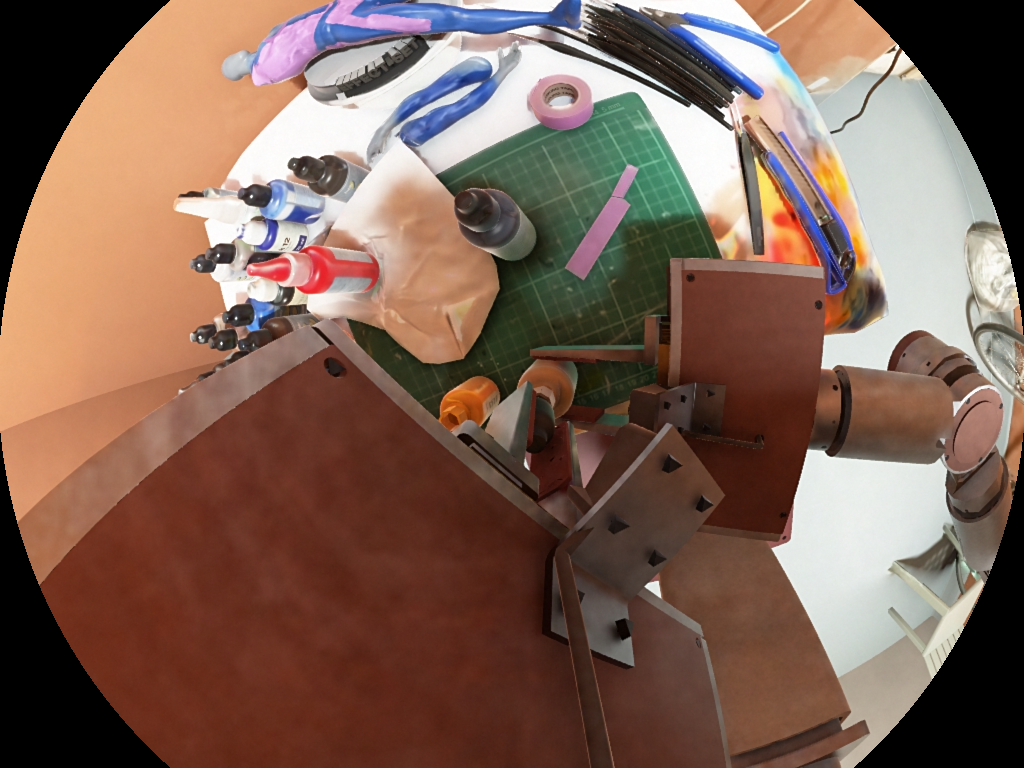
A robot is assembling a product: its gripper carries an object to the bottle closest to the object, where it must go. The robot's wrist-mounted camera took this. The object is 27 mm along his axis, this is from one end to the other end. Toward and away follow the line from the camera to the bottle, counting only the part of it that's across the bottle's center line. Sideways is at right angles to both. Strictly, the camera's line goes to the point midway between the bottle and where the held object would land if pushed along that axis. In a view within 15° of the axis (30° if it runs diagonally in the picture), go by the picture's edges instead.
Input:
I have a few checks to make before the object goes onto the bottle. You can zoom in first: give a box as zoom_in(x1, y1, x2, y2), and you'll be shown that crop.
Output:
zoom_in(500, 370, 600, 470)
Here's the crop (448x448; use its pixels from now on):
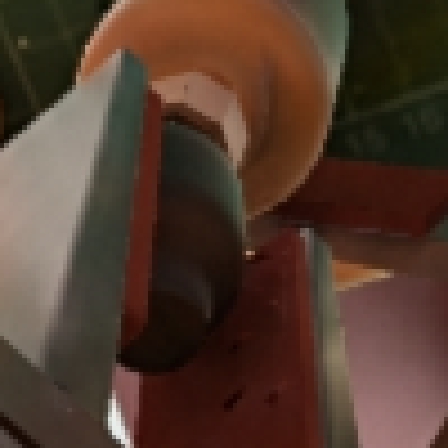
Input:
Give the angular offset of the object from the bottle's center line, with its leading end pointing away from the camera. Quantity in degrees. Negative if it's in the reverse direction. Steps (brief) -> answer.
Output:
Leading end at (151, 202)
20 mm back along its center line: (152, 294)
If it were straight, that would be at (118, 268)
The difference has a component of 9.6 px away from the camera
At about 9.63 px/mm, that's 9.6 / 9.63 = 1.0 mm
Its rear end leans asin(1.0 / 20) = 3° that way, so its leading end points toward the camera
Final answer: -3
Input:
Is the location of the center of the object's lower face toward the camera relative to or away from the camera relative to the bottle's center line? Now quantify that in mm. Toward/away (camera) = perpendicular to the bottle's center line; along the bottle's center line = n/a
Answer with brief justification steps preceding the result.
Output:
Leading end at (151, 202), bottle at (171, 162)
Gap along the axis ≈ 15.8 mm
Pushed straight on, it lands at (173, 160)
Its miss has a component of 3.0 px toward the camera
Scale that way ≈ 8.15 px/mm
Offset = 3.0 / 8.15 = 0.4 mm
Final answer: 0.4 mm toward
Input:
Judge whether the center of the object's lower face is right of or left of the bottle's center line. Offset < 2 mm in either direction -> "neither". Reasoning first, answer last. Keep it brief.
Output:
Leading end at (151, 202), bottle at (171, 162)
Gap along the axis ≈ 15.8 mm
Pushed straight on, it lands at (173, 160)
Its miss has a component of 0.4 px right
Scale that way ≈ 8.59 px/mm
Offset = 0.4 / 8.59 = 0.0 mm
Final answer: neither
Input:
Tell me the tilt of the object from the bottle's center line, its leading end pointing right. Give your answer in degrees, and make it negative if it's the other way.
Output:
-12
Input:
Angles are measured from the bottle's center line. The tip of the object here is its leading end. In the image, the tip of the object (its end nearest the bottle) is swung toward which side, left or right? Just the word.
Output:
left
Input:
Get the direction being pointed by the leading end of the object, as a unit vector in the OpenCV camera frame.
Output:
[0.05, -0.36, 0.93]
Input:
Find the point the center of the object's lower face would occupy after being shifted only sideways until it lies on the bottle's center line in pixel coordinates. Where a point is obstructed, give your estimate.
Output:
(149, 205)
